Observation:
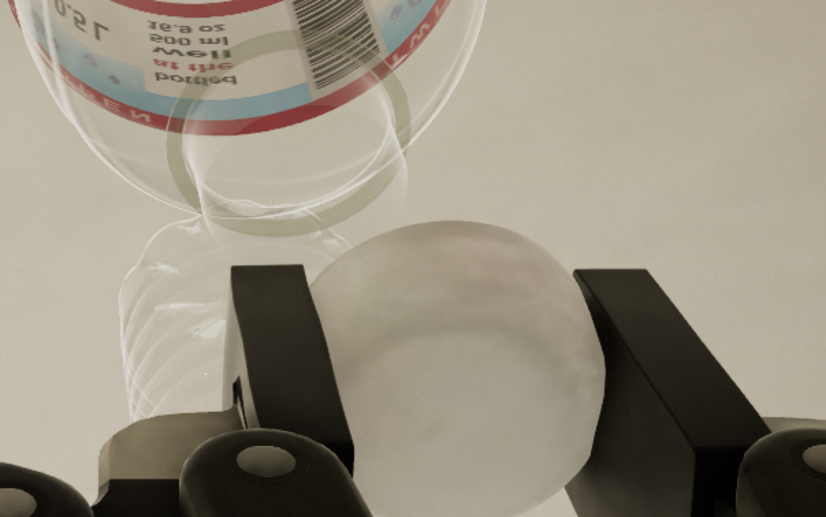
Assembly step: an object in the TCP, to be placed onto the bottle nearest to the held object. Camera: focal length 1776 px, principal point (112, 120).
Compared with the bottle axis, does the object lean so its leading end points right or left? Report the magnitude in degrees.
right, 3°

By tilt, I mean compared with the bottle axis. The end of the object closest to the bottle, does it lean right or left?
It leans right.

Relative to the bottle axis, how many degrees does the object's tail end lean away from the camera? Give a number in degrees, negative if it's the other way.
-5

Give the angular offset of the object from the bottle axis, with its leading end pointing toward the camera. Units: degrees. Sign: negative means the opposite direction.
-5
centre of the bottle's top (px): (304, 192)
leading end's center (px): (435, 343)
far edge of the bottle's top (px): (330, 268)
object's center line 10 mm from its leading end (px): (454, 412)
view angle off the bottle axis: 38°
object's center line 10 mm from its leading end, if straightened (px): (461, 417)
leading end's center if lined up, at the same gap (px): (356, 367)
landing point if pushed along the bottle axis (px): (374, 170)
